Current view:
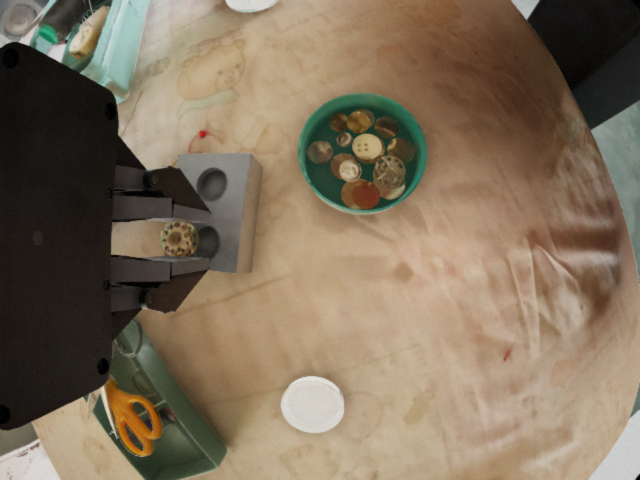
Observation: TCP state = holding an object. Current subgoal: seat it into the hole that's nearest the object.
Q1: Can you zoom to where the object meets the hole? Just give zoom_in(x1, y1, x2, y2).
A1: zoom_in(150, 190, 250, 290)
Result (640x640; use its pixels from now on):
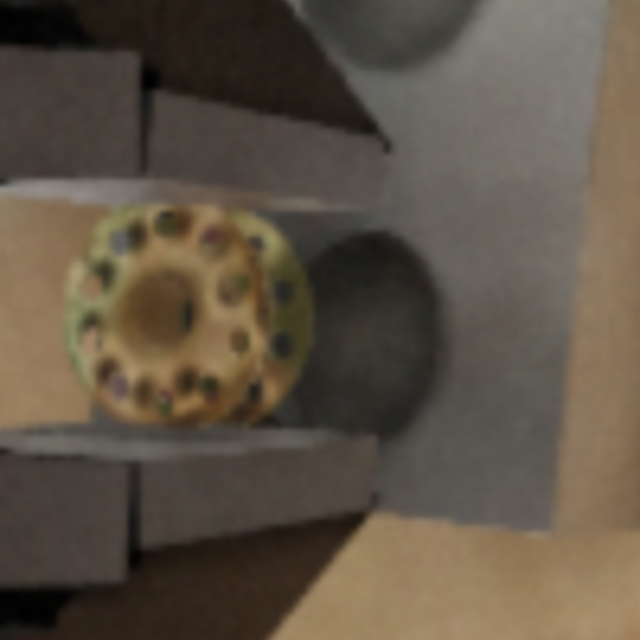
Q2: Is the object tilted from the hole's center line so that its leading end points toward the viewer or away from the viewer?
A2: Away
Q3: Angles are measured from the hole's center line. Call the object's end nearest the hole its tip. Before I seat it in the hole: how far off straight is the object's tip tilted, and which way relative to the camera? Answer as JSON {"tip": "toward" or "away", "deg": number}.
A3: {"tip": "away", "deg": 9}
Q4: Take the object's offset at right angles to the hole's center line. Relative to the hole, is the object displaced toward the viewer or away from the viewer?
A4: Away from the viewer
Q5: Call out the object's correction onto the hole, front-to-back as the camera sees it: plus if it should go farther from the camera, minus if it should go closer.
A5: -5.3 mm
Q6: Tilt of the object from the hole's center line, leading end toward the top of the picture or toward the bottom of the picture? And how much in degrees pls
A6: Up, 3°
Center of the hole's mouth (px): (345, 337)
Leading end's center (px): (212, 319)
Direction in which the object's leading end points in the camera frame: [-0.06, 0.00, 1.00]
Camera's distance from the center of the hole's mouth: 19.6 cm
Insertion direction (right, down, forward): [0.09, 0.08, 0.99]
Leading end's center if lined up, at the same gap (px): (261, 324)
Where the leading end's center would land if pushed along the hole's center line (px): (299, 332)
